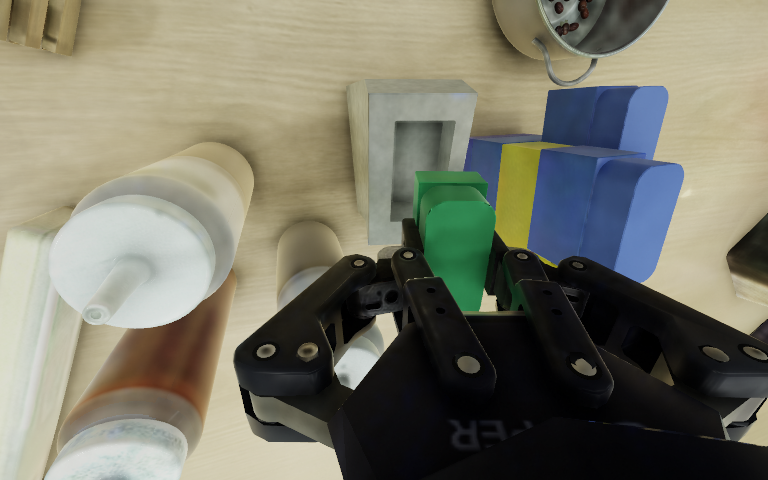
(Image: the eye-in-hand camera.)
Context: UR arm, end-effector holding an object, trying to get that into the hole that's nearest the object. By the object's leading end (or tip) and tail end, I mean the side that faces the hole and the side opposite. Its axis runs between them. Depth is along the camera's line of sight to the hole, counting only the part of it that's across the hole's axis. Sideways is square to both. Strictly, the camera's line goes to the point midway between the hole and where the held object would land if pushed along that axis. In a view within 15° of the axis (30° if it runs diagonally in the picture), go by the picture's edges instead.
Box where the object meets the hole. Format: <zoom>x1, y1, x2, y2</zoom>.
<zoom>320, 50, 600, 330</zoom>
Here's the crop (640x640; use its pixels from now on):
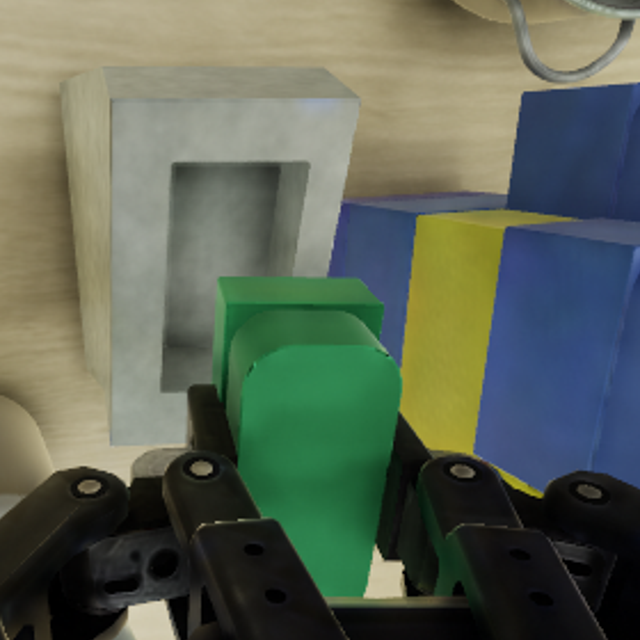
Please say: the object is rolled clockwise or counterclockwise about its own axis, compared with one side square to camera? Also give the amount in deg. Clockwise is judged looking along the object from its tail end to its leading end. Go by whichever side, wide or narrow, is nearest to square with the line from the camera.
clockwise, 23°
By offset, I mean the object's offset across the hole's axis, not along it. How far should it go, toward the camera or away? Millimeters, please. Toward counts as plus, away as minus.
+15.0 mm
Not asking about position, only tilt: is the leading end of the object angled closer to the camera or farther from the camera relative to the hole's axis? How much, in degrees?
farther, 13°
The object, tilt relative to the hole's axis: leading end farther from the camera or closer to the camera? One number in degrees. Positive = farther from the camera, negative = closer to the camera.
13
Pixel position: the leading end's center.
(276,409)
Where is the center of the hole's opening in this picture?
(228,288)
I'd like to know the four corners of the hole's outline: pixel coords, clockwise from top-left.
(171,161), (311,160), (274,388), (160,393)
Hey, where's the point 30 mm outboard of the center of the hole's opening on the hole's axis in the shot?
(253,350)
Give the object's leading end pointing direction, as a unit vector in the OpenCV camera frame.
[-0.01, -0.45, 0.89]
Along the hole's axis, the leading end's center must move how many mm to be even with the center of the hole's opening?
34.5 mm
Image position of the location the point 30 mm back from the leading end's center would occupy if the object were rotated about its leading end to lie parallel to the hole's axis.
(311,497)
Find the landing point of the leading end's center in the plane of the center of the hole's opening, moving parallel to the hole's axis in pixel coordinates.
(245,333)
